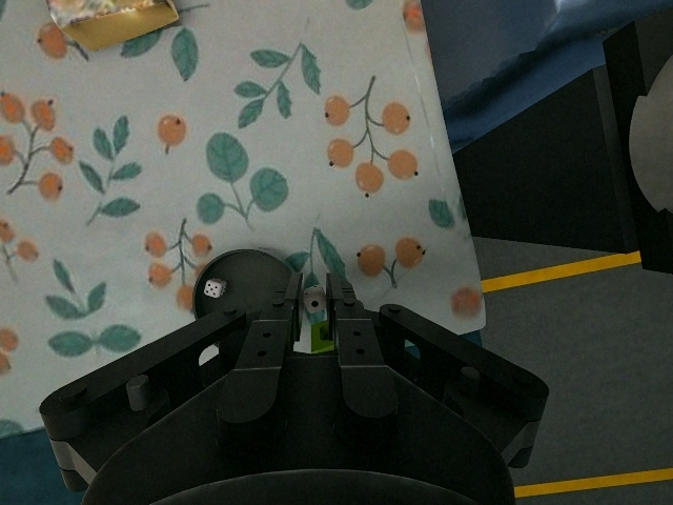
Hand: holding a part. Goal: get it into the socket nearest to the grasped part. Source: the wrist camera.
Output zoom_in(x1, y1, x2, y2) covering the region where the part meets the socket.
zoom_in(280, 260, 390, 370)
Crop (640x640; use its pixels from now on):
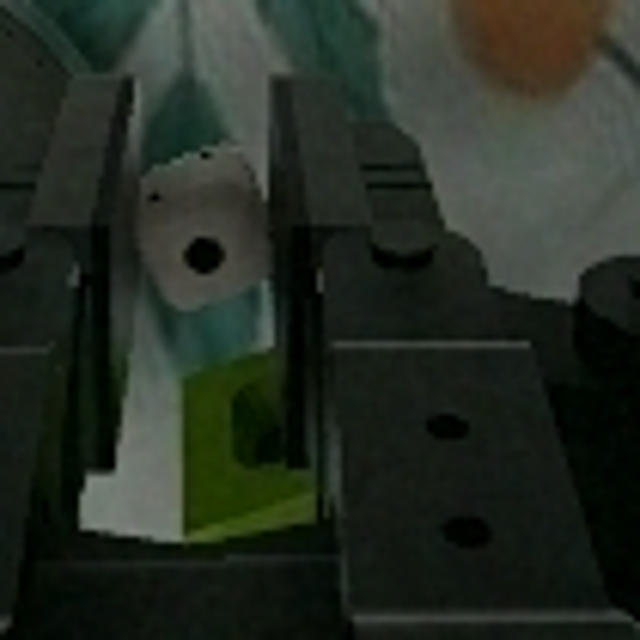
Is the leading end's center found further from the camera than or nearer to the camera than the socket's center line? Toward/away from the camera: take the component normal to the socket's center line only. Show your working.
Leading end at (228,275), socket at (292,409)
Gap along the axis ≈ 20.8 mm
Pushed straight in, it lands at (297,424)
Its miss has a component of 14.8 px nearer to the camera
Scale that way ≈ 5.97 px/mm
Offset = 14.8 / 5.97 = 2.5 mm
=> Nearer
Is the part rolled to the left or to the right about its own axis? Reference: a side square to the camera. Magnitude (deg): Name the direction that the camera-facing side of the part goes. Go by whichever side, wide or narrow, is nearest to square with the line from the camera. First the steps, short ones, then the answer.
Across its leading end, its midline runs from (176,295) to (280,255)
Square to the camera, that would run from (177,300) to (279,249)
So it's rolled about 12° to the left
=> 12° left
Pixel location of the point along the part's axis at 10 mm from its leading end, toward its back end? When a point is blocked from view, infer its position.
(189,193)
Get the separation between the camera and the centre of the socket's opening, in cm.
17.8 cm
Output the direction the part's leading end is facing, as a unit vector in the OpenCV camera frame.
[0.37, 0.88, 0.31]
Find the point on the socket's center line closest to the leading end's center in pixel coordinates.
(225,262)
